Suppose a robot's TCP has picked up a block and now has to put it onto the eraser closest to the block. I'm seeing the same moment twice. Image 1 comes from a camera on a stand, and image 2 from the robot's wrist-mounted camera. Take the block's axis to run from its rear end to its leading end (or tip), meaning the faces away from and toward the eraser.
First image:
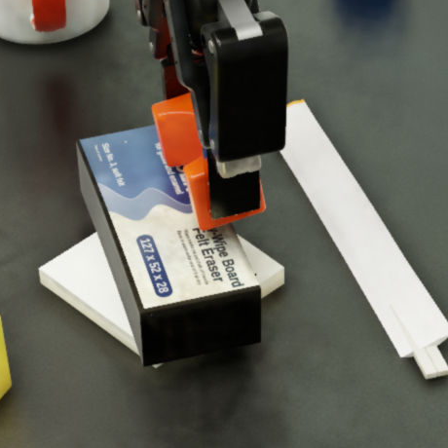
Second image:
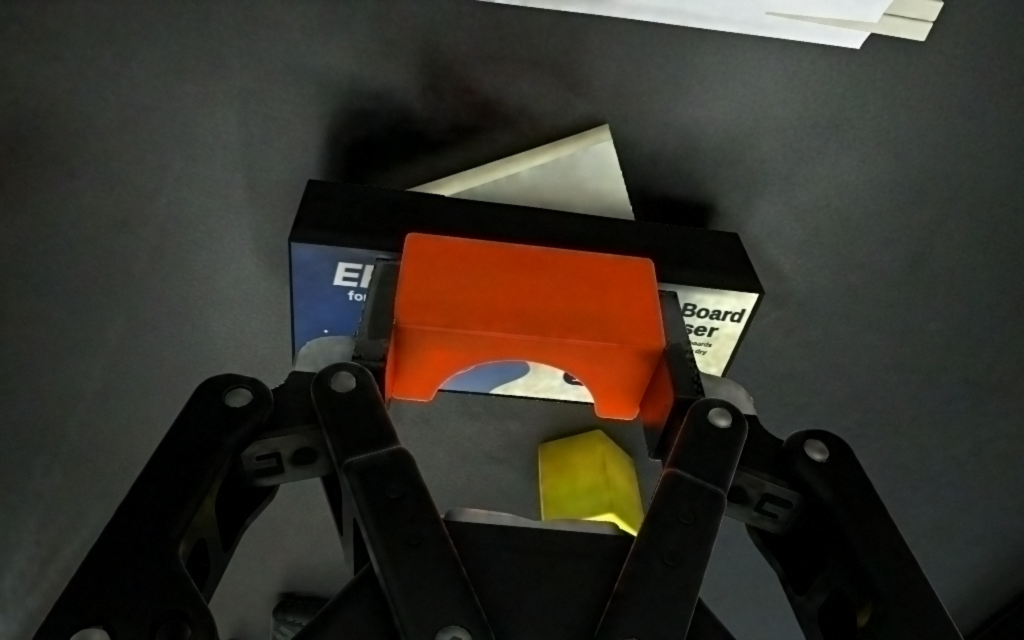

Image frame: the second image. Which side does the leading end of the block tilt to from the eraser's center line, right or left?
Right
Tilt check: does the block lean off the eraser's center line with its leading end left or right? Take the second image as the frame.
Right
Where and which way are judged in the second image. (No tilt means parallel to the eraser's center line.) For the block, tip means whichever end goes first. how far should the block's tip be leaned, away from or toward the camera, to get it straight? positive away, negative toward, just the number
+7°
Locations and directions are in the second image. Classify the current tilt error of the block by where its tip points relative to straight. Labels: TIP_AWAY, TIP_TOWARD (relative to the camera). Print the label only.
TIP_TOWARD
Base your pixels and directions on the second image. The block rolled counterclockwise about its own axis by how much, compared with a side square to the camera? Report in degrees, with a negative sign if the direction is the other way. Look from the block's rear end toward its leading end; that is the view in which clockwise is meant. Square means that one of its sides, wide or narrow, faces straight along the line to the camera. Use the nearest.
-7
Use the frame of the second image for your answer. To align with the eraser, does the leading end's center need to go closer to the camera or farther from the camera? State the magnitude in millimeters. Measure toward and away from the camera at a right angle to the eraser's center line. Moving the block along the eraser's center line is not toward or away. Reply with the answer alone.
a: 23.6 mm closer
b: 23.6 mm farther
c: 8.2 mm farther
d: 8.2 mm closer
b
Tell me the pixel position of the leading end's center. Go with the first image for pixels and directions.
(213, 183)
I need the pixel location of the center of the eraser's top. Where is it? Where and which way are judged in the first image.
(164, 209)
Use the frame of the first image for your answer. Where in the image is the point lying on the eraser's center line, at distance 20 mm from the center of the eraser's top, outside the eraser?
(161, 172)
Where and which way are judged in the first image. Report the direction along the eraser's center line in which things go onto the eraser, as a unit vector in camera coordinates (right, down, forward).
[0.09, 0.77, 0.64]
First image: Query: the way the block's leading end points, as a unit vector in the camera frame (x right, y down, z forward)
[0.22, 0.75, 0.62]
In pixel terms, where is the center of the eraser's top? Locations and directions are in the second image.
(523, 338)
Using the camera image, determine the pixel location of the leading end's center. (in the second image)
(523, 284)
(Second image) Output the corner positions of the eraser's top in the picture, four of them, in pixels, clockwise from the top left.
(288, 238), (772, 291), (710, 417), (293, 381)
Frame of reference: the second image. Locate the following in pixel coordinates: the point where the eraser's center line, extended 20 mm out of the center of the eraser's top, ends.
(526, 389)
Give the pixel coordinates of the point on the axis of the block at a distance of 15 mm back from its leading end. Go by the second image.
(523, 328)
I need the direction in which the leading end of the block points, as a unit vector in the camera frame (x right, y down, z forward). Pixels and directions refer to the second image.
[0.02, -0.74, 0.67]
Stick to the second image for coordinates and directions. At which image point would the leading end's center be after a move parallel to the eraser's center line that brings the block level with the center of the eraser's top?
(522, 271)
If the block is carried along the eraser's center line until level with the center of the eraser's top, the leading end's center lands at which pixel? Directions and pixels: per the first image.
(213, 193)
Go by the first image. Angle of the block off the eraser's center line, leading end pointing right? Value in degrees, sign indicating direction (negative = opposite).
8
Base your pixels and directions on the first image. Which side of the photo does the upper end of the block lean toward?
The left.
